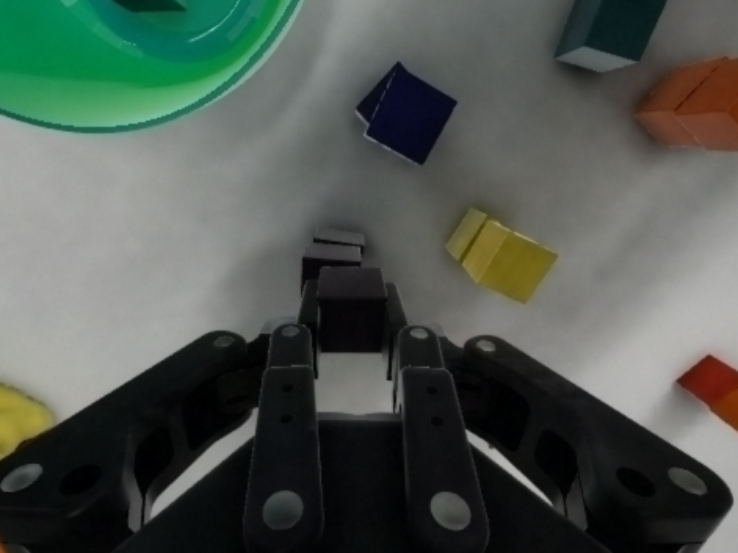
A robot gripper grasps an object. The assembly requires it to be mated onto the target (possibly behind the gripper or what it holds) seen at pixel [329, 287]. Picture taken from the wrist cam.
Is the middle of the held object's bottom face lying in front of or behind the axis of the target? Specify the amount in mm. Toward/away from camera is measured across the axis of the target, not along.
0.4 mm behind
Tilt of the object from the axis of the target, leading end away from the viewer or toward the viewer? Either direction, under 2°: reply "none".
Toward
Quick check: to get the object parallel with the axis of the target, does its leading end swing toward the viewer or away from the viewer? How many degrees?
7° away
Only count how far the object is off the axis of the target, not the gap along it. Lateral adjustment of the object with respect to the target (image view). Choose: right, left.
Left
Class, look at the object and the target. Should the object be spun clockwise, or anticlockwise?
clockwise
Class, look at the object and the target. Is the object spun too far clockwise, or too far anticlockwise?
anticlockwise
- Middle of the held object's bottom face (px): x=350, y=292
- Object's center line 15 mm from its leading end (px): x=351, y=311
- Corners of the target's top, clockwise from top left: x=301, y=256, x=361, y=261, x=356, y=315, x=299, y=311
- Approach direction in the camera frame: [0.00, -0.36, 0.93]
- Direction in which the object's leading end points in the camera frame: [-0.01, -0.48, 0.88]
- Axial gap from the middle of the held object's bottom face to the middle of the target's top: 3.4 mm
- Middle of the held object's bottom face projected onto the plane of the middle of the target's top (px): x=350, y=289
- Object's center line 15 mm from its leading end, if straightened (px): x=350, y=307
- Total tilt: 7°
